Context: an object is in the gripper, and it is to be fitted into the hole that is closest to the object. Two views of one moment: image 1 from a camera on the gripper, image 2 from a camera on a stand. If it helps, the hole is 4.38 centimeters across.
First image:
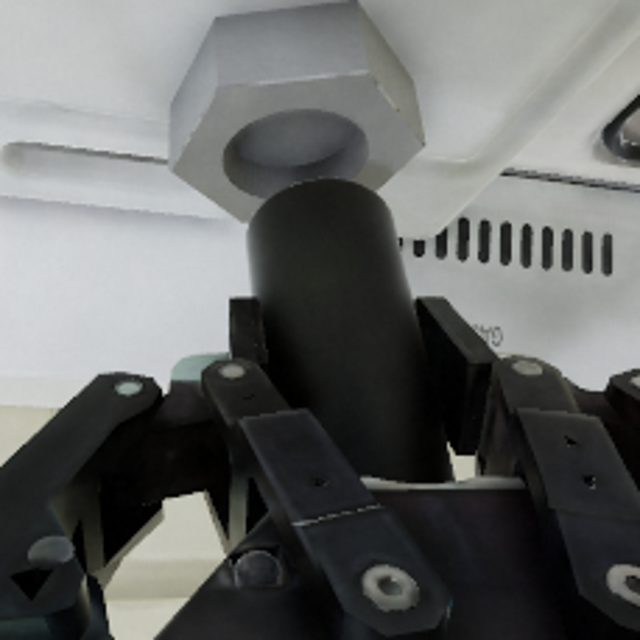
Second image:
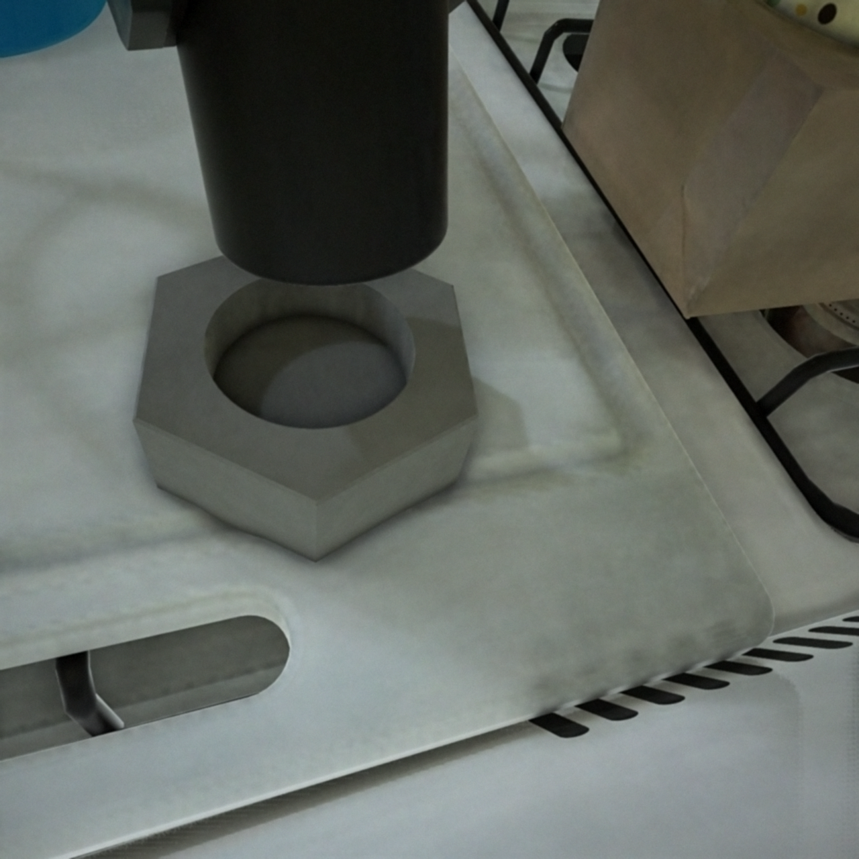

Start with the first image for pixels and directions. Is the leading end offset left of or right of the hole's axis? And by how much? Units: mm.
Right, 4.6 mm

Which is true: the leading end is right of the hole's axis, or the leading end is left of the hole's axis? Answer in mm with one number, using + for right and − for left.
4.6

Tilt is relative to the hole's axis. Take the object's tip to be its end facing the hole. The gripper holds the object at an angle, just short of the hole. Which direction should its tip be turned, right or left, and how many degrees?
Right, 2.1 degrees

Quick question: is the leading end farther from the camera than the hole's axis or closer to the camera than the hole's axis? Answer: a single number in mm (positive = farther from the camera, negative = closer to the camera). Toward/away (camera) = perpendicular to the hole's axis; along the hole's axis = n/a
-0.1

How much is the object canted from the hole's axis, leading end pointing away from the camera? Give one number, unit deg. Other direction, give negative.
15.7

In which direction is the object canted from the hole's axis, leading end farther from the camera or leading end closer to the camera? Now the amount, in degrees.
Farther, 15.7°
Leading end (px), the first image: (318, 233)
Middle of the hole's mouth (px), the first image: (295, 159)
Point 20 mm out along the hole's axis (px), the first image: (300, 216)
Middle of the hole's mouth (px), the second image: (312, 343)
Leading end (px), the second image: (333, 234)
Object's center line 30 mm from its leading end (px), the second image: (314, 47)
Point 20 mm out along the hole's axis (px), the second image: (312, 270)
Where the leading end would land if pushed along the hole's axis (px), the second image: (330, 334)
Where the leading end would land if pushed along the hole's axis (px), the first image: (310, 157)

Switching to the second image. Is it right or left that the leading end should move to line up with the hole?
Left

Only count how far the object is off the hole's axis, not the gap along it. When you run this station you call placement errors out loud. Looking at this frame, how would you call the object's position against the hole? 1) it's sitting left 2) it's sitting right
2
